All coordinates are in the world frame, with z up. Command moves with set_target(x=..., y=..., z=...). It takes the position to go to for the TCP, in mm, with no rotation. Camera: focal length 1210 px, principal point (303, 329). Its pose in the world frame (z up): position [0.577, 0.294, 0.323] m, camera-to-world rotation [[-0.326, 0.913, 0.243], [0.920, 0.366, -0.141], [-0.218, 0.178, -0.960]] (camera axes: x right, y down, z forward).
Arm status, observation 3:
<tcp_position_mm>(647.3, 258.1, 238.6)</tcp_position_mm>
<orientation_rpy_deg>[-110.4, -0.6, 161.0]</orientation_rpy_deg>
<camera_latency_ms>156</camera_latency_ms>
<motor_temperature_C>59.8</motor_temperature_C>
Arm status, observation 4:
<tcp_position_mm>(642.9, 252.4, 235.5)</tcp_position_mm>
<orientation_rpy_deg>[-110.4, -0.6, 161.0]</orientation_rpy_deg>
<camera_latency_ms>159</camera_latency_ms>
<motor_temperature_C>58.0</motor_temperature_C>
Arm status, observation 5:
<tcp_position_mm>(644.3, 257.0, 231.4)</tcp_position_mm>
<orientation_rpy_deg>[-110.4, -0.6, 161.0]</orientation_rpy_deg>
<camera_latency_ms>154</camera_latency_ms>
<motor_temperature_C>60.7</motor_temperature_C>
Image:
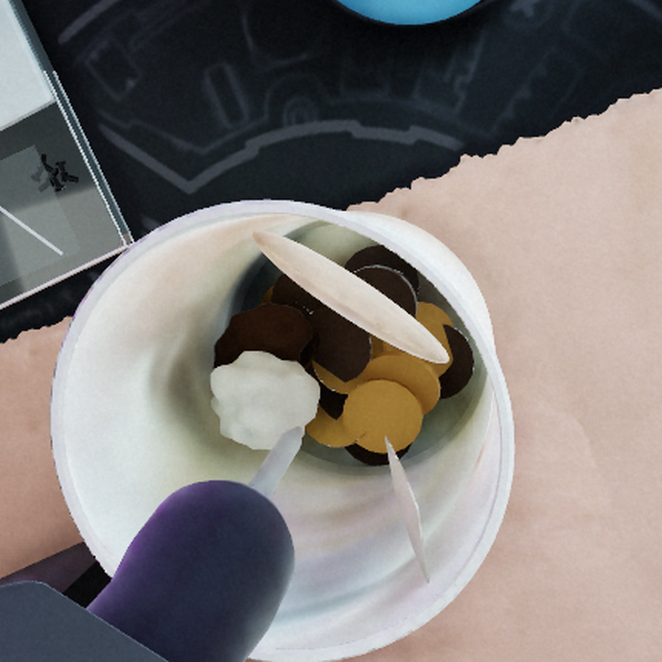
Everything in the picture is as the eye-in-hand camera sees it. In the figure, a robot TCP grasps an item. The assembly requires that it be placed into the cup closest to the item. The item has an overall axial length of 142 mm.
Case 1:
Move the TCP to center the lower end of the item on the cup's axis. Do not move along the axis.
set_target(x=652.7, y=251.3, z=231.4)

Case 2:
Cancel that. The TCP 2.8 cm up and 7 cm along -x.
set_target(x=574.3, y=257.0, z=259.4)
